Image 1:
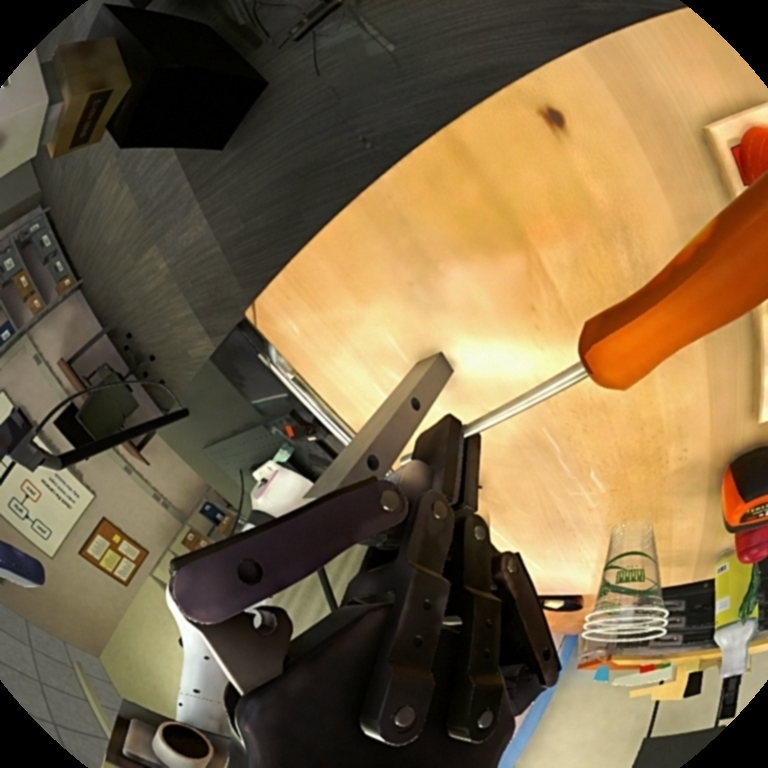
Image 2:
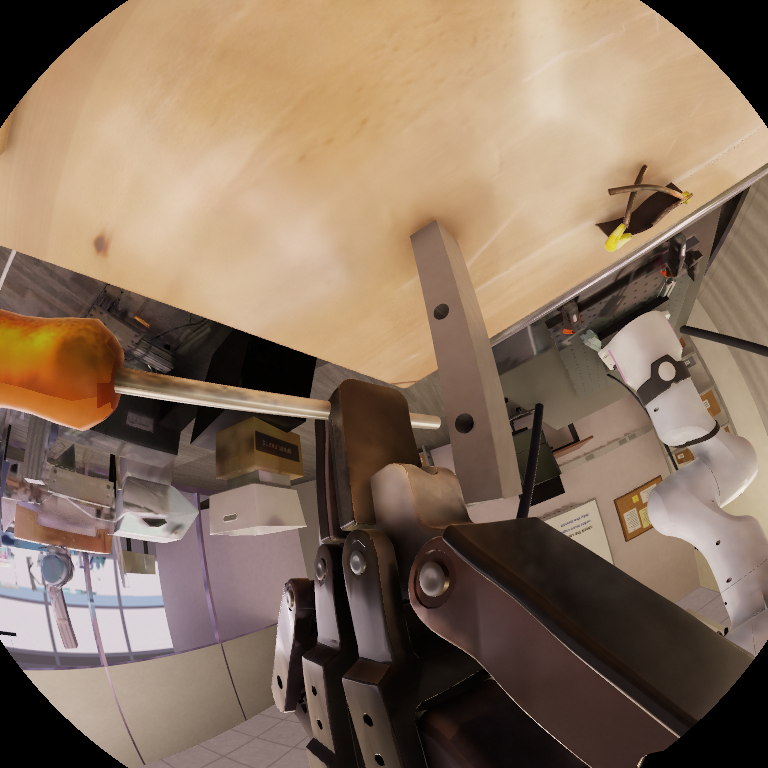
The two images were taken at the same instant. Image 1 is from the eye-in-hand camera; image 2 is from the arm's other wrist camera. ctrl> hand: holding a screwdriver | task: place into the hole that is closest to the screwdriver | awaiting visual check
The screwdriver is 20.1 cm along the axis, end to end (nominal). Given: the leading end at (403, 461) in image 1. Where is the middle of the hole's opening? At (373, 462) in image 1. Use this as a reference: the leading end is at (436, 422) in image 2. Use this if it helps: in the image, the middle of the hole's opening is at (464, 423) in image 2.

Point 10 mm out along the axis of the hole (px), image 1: (386, 460)
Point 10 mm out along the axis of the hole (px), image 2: (451, 420)
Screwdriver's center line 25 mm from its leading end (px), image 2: (374, 416)
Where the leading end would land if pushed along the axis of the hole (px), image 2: (466, 429)
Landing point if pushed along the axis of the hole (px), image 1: (371, 467)

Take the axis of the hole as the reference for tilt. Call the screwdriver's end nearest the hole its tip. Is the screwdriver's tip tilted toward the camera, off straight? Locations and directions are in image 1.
No.

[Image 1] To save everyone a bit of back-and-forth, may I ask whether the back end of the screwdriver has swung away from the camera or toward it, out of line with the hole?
Toward

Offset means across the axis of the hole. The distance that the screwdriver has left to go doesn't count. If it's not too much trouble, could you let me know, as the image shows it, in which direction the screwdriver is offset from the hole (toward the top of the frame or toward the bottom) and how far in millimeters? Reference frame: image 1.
Toward the bottom of the frame, 2.1 mm

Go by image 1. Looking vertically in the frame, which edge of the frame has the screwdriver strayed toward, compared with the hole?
The bottom edge

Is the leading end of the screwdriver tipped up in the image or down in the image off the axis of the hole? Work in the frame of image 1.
Down

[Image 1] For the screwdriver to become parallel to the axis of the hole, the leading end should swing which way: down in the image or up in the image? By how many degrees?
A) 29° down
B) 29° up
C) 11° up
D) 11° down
C

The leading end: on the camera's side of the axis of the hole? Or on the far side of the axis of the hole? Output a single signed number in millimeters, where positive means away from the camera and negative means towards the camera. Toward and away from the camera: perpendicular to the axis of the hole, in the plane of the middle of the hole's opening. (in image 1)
-1.7

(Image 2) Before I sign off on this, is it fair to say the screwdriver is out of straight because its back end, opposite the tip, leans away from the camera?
Yes
